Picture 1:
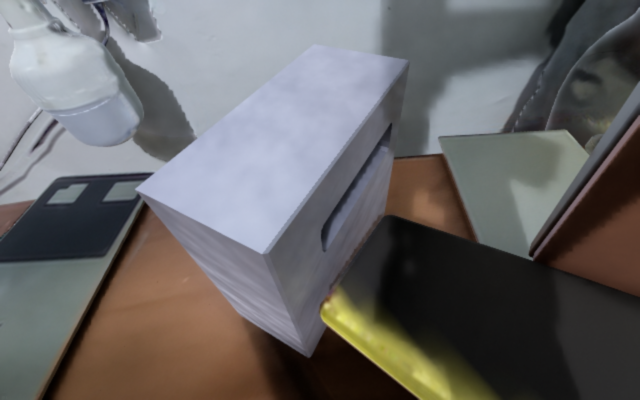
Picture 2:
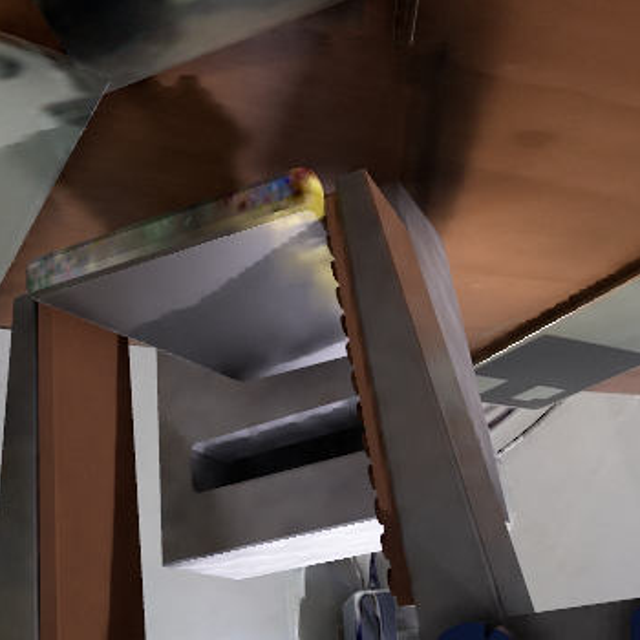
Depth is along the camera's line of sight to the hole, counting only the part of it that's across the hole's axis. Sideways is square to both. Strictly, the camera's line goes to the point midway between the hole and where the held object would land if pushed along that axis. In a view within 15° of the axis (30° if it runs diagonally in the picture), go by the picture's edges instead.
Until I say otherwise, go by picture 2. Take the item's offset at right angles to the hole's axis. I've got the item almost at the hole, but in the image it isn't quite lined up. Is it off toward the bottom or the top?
top
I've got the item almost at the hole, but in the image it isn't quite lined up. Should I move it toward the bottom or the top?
bottom
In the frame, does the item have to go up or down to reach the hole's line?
It has to go down in the frame.
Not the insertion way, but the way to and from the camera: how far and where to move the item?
0.8 mm farther from the camera
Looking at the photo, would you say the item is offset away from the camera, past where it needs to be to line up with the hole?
No
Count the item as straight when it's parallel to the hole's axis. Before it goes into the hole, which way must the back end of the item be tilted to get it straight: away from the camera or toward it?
The back end must be tilted 9° away from the camera.
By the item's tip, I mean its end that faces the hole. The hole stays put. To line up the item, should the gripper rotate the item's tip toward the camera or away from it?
Rotate the tip 9° toward the camera.
